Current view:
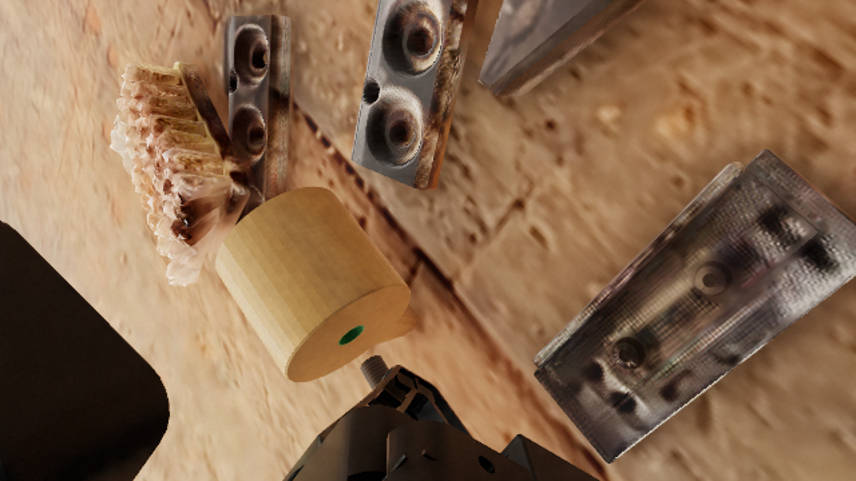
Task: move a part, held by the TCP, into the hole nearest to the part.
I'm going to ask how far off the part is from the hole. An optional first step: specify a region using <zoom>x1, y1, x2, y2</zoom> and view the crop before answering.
<zoom>300, 270, 440, 410</zoom>
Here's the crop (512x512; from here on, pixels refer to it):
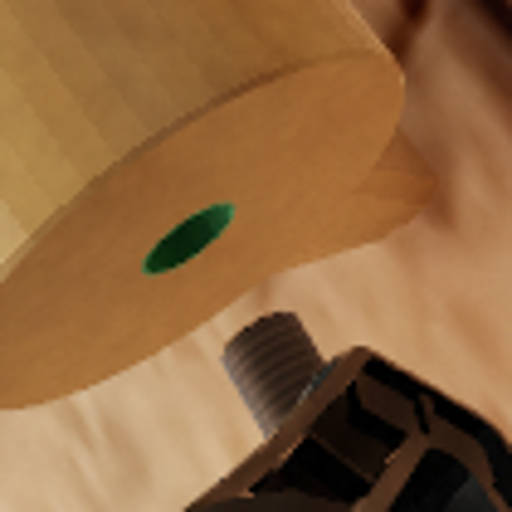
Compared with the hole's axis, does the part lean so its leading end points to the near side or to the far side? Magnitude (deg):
0 degrees
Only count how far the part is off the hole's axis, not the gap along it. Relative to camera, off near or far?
Far
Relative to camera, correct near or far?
Near
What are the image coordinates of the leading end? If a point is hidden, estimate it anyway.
(255, 332)
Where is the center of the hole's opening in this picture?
(189, 239)
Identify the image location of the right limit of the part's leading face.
(294, 307)
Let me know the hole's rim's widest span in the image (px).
104
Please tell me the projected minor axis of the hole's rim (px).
33
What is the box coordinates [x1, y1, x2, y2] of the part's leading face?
[217, 306, 293, 357]
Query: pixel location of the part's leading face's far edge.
(262, 342)
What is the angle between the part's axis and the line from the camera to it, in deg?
74
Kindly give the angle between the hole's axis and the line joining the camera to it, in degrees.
71
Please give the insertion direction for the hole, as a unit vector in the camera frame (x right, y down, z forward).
[-0.60, -0.71, 0.36]
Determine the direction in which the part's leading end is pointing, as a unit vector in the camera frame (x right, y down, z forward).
[-0.53, -0.76, 0.38]
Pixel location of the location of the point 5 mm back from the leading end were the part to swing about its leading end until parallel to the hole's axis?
(292, 383)
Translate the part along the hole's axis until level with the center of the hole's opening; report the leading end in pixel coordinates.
(196, 250)
